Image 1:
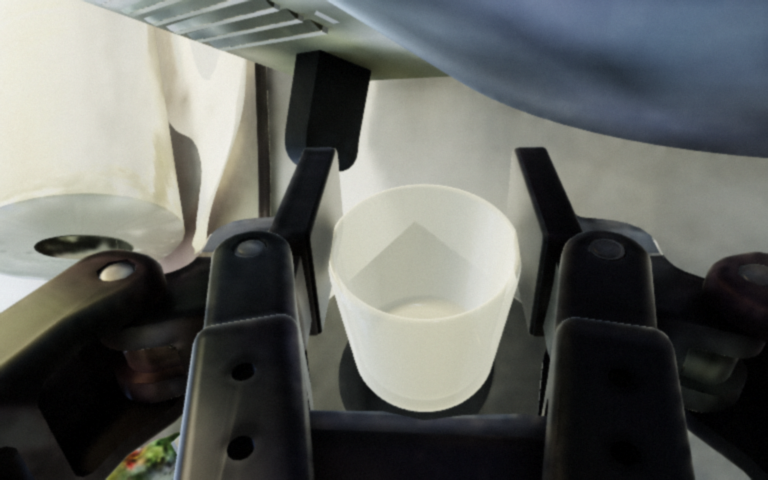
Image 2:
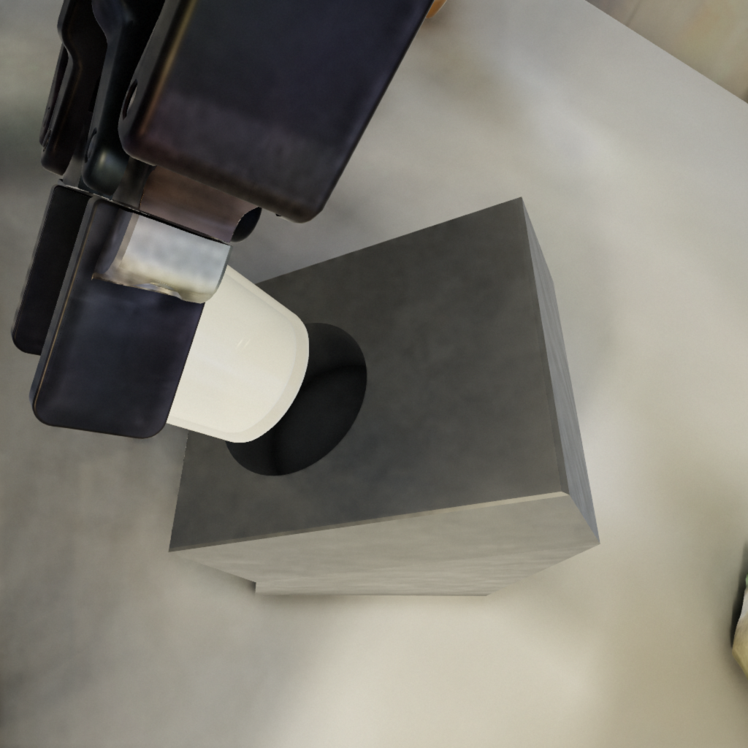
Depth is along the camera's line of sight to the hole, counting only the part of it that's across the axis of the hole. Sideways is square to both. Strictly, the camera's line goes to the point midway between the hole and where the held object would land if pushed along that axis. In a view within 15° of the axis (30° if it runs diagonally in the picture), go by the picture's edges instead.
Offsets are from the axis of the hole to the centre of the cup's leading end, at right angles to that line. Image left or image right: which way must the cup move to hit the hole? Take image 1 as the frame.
Image left

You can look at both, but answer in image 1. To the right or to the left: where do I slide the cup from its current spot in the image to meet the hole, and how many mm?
To the left, 4 mm

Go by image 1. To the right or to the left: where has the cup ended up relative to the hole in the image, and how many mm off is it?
To the right, 4 mm

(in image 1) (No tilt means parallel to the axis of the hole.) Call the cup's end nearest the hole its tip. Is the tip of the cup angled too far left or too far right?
Too far left

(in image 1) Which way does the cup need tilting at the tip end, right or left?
Right

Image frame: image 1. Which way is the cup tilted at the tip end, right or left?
Left

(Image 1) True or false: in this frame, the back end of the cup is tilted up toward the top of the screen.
True

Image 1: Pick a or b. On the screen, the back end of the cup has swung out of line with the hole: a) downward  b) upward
b
